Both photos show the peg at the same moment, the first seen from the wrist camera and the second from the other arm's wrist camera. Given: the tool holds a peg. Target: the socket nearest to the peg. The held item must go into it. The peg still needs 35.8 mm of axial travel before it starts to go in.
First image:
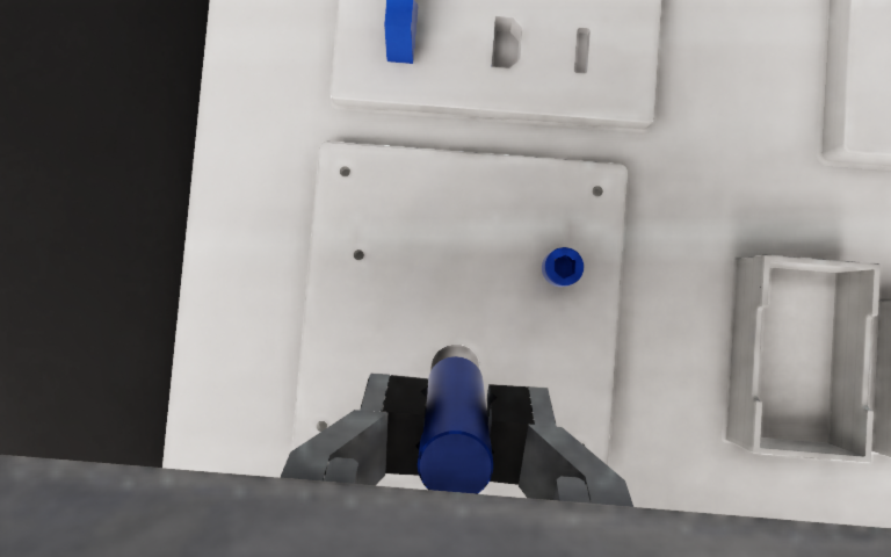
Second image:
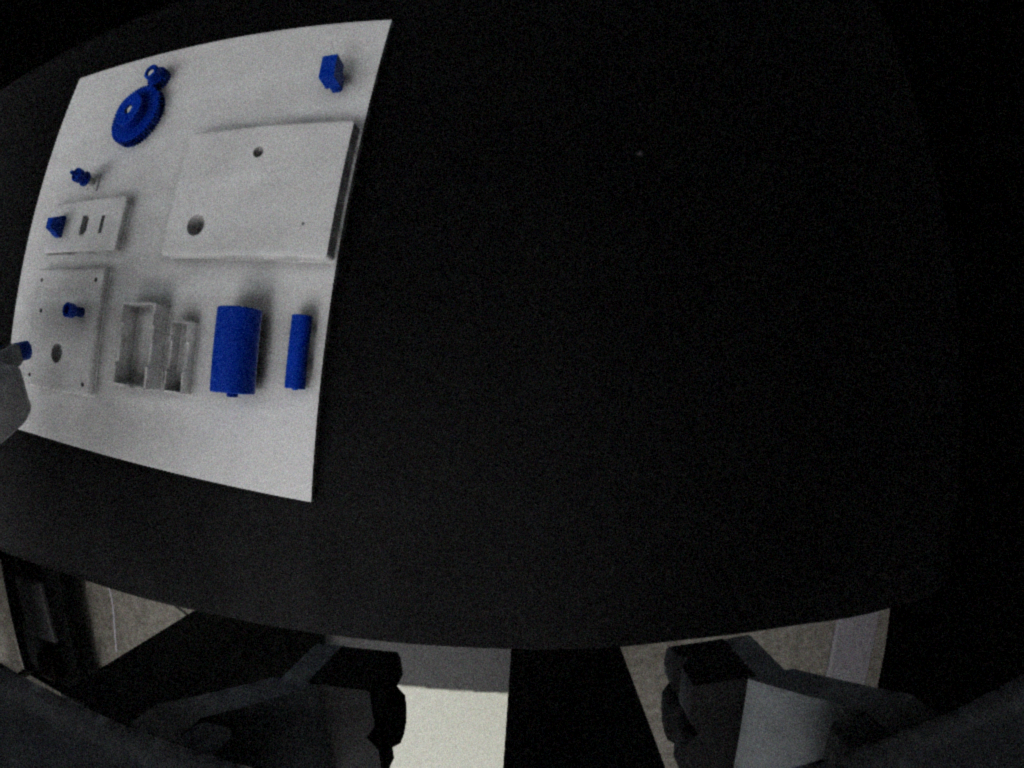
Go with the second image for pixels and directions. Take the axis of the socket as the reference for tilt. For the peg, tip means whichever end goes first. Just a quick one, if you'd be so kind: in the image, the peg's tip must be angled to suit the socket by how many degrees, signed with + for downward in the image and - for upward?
+13.8°
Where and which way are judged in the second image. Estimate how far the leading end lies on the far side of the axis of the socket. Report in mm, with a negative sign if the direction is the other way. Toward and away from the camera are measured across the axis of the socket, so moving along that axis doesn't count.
0.3
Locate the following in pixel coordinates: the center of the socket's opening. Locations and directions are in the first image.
[455, 369]
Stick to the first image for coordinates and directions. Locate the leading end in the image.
[455, 382]
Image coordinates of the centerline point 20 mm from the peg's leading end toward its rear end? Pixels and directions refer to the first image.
[455, 410]
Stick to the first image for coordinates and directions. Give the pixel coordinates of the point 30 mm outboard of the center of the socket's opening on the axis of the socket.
[456, 379]
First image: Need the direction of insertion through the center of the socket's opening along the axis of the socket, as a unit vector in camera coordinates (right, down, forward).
[0.01, 0.05, 1.00]
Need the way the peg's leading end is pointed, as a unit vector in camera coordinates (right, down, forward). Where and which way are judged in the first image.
[0.02, -0.19, 0.98]
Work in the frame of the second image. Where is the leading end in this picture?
[27, 349]
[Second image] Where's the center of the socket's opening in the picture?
[56, 352]
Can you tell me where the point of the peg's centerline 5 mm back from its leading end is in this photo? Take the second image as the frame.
[23, 350]
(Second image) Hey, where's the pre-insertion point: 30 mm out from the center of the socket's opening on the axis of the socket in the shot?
[32, 350]
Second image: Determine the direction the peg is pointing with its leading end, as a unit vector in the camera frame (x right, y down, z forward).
[0.04, -0.21, 0.98]
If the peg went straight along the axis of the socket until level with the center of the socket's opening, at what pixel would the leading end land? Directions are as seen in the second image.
[56, 353]
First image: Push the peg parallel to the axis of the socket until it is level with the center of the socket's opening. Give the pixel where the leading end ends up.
[454, 369]
